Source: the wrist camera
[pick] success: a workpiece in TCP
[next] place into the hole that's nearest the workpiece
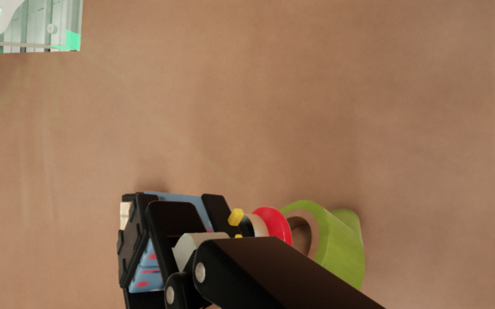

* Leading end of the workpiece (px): [271, 241]
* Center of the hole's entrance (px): [283, 248]
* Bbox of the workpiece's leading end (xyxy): [253, 209, 294, 275]
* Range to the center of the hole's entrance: 18.3 cm
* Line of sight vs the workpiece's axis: 50.3°
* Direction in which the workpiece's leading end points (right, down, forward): [0.82, 0.17, 0.55]
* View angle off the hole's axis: 54.5°
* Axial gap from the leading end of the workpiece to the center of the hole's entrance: 9.3 mm
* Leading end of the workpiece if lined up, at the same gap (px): [272, 241]
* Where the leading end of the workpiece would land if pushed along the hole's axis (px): [283, 248]
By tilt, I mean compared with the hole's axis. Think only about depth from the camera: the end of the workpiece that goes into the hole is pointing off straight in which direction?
Away from the camera
